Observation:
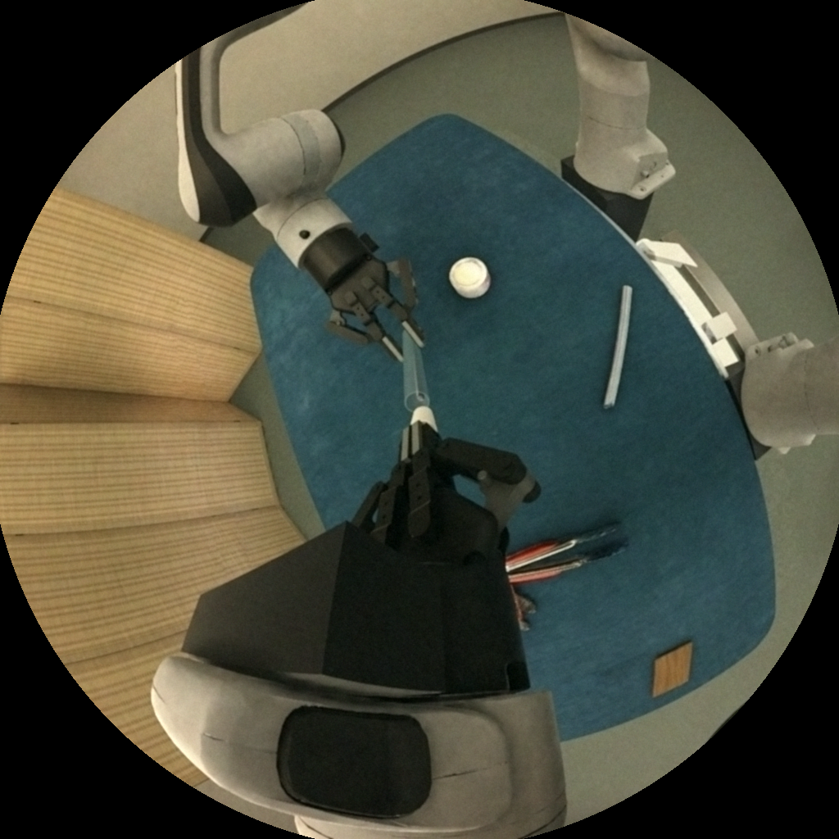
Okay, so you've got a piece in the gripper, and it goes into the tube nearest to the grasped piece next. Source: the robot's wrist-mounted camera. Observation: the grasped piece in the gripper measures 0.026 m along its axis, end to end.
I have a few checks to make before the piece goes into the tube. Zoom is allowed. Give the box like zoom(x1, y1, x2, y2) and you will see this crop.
zoom(380, 350, 480, 450)
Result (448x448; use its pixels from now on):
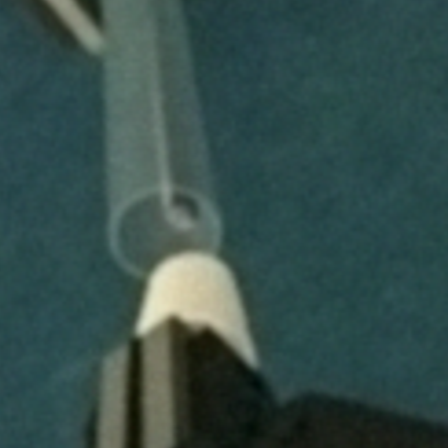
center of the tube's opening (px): [165, 236]
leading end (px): [192, 288]
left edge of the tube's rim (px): [116, 241]
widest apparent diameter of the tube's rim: 99 px
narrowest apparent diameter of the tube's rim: 85 px
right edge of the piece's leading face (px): [234, 284]
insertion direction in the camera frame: [-0.06, -0.55, 0.83]
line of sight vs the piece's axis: 32°
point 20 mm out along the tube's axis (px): [171, 292]
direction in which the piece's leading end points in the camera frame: [0.01, -0.54, 0.84]
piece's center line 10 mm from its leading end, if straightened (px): [196, 318]
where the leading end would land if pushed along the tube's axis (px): [188, 252]
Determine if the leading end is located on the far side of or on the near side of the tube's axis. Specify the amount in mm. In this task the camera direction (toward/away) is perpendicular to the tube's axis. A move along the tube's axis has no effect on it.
4 mm to the far side
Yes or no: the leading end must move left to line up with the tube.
yes
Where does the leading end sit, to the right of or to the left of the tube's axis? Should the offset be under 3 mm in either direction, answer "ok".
right
